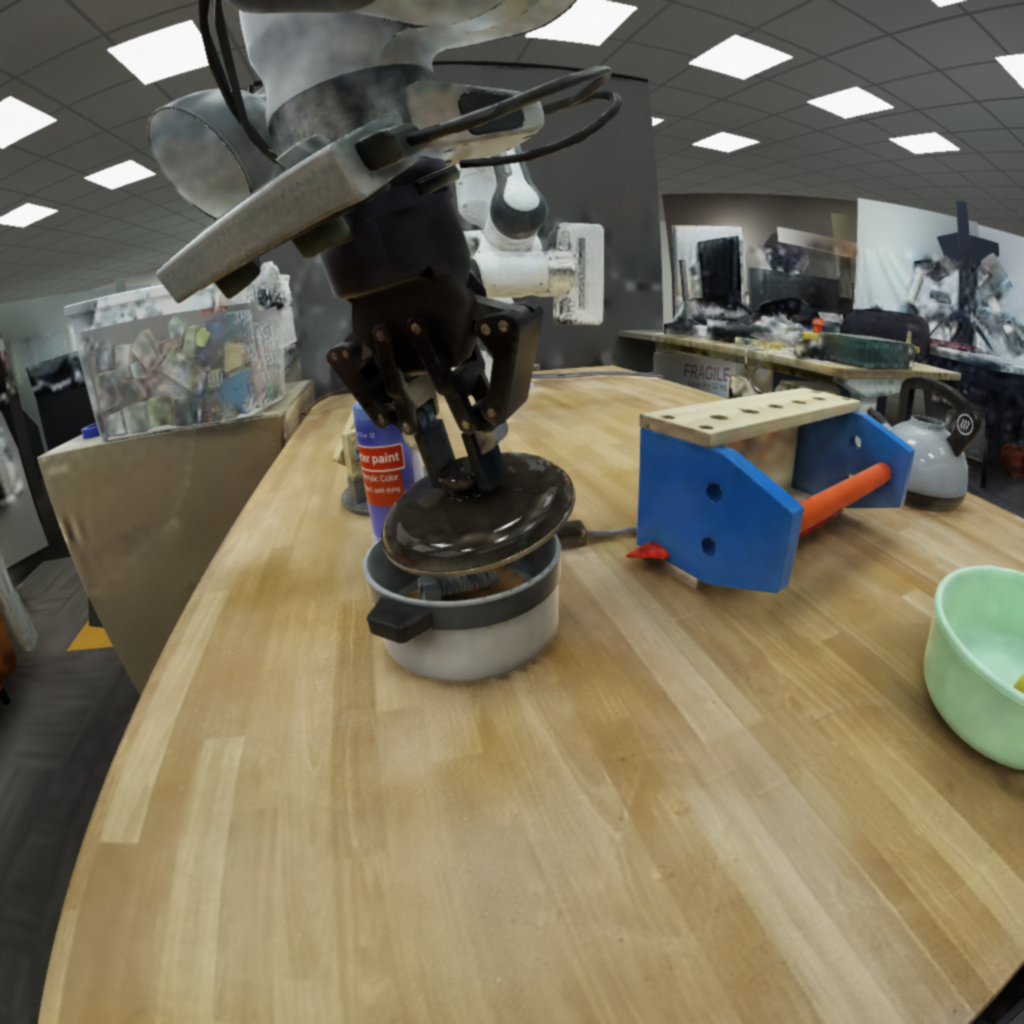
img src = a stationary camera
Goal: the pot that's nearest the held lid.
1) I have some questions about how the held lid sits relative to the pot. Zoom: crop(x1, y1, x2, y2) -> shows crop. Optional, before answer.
crop(290, 340, 720, 770)
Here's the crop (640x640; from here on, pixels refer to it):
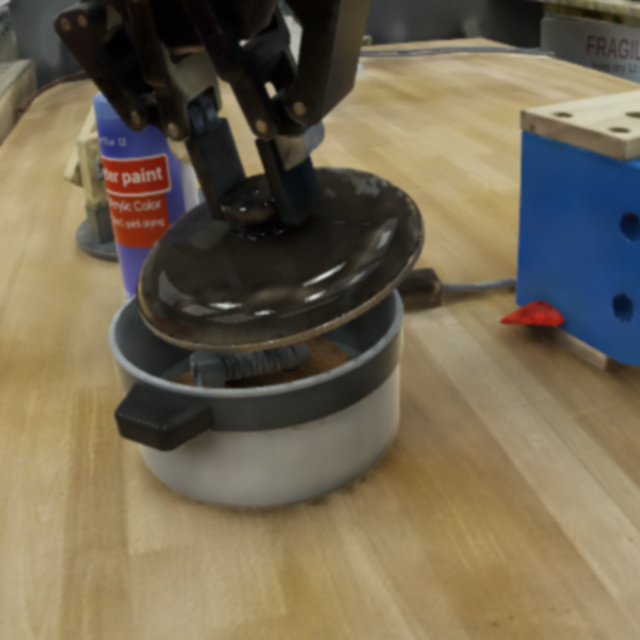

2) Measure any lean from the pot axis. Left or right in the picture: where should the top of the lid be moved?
Right

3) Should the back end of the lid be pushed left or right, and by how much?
Right, 11°

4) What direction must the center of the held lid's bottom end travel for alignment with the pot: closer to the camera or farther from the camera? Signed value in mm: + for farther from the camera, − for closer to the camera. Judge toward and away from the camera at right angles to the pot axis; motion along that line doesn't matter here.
-6

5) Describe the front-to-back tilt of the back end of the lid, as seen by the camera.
Leaning toward the camera

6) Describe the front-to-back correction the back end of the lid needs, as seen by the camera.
Leaning away from the camera
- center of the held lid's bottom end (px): (278, 256)
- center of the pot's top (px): (254, 309)
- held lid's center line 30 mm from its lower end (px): (257, 194)
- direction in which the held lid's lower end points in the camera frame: [0.24, 0.82, 0.52]
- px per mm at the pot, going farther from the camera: 1.1
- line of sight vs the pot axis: 63 degrees
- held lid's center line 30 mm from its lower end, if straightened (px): (271, 188)
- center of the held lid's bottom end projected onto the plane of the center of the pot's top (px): (282, 299)
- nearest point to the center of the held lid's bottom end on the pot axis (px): (249, 265)
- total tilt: 13 degrees
